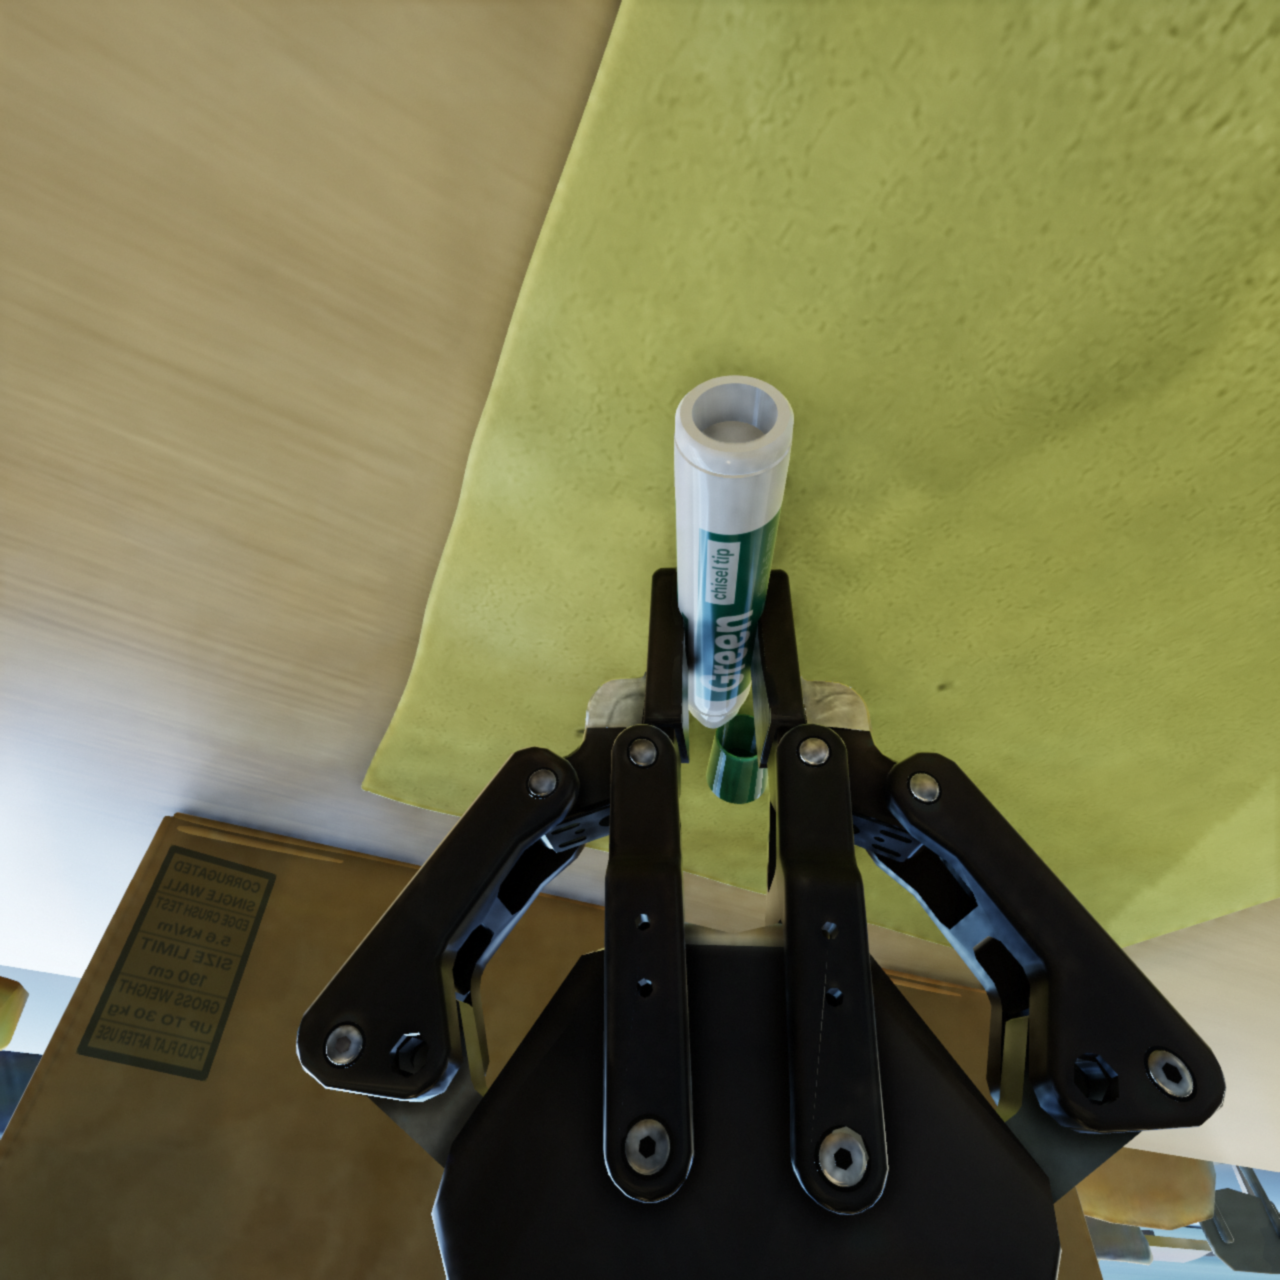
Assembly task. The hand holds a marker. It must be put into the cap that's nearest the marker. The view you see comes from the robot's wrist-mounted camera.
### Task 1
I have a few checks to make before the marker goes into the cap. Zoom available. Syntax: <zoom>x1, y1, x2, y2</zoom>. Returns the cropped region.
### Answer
<zoom>590, 530, 840, 780</zoom>
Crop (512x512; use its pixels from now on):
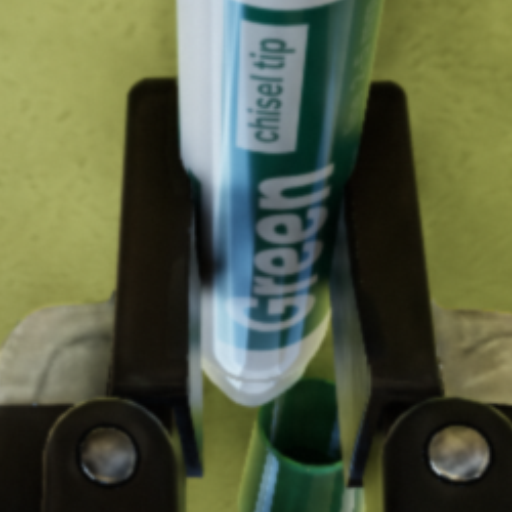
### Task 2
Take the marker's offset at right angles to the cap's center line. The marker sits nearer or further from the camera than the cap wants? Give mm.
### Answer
Nearer, 3.0 mm.
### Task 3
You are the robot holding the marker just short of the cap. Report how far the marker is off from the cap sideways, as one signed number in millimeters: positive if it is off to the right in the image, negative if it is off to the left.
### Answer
-9.1 mm
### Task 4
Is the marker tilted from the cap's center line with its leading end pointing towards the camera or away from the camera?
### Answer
Away
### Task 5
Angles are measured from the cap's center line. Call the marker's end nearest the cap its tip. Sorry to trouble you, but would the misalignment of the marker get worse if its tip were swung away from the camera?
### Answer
Yes
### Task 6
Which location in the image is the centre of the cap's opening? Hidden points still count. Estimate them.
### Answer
(313, 421)
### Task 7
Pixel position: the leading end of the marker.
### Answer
(251, 378)
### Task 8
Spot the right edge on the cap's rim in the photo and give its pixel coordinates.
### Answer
(365, 428)
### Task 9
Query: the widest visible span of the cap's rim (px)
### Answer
105 px
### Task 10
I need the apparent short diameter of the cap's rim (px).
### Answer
85 px
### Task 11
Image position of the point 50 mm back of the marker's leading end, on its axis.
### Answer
(265, 182)
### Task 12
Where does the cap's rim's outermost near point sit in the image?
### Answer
(308, 465)
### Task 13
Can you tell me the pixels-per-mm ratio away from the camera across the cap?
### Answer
5.9
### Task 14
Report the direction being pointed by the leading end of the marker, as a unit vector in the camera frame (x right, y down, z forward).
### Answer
[0.06, 0.50, 0.86]
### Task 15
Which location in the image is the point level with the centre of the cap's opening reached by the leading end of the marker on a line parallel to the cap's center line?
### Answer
(246, 430)
